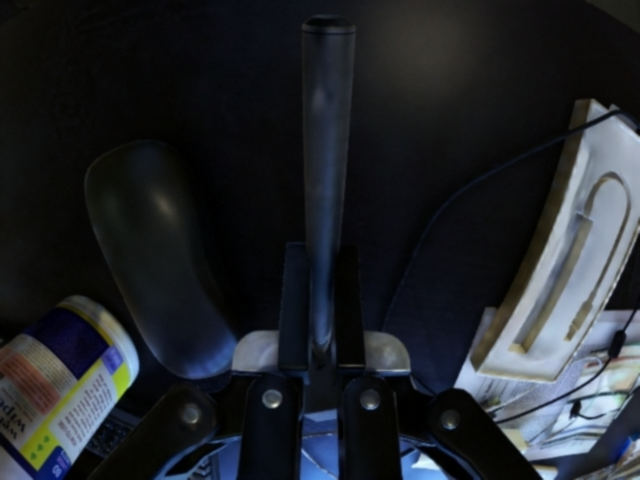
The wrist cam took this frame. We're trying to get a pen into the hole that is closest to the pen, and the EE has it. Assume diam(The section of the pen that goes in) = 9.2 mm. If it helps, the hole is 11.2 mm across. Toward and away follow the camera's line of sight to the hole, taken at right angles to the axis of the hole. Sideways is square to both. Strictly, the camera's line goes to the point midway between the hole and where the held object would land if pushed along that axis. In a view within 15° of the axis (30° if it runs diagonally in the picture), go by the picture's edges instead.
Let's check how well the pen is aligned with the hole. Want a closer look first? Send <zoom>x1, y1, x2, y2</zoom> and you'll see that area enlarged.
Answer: <zoom>260, 310, 360, 410</zoom>
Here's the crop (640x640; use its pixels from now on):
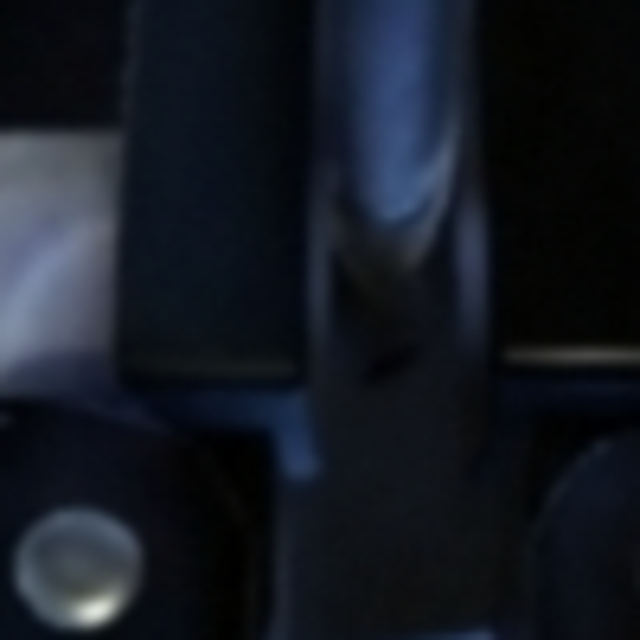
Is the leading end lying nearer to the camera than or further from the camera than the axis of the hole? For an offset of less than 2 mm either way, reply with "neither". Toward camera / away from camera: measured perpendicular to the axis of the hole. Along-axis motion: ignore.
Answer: neither
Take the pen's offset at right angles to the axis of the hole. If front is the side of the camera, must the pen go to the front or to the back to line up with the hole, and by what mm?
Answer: To the front, 1.1 mm.
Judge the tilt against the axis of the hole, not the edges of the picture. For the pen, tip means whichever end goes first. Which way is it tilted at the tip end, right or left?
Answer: left
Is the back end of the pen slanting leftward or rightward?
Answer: It slants rightward.
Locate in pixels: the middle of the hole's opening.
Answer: (356, 314)
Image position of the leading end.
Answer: (381, 272)
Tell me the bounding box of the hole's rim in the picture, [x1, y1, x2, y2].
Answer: [284, 245, 430, 385]
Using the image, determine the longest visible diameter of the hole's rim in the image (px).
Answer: 148 px
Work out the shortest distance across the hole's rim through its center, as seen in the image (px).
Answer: 138 px
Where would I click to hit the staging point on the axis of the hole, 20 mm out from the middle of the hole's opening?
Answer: (308, 236)
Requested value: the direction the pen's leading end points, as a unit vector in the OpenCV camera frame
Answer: [-0.01, 0.68, 0.74]
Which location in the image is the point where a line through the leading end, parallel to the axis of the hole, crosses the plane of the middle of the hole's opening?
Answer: (386, 282)
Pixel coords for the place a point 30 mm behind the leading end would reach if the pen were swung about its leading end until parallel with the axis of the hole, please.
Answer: (307, 134)
